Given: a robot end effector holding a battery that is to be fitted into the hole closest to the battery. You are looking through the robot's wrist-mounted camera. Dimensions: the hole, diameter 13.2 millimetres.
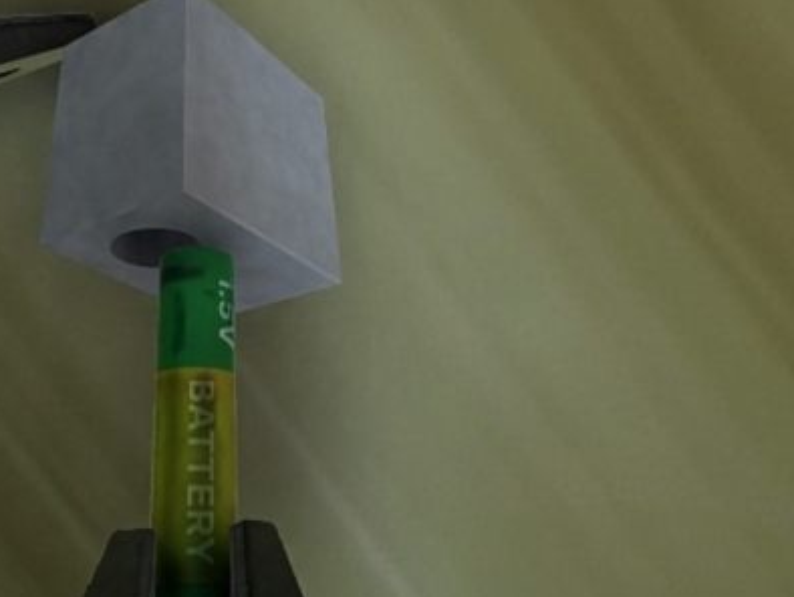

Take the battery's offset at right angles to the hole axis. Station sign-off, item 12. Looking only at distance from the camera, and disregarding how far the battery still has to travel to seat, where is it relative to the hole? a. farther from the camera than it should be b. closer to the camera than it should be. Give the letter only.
b

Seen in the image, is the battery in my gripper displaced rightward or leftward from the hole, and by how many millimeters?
Rightward, 6 mm

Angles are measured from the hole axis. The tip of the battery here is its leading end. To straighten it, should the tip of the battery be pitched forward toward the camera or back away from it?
The tip should be pitched back away from the camera.
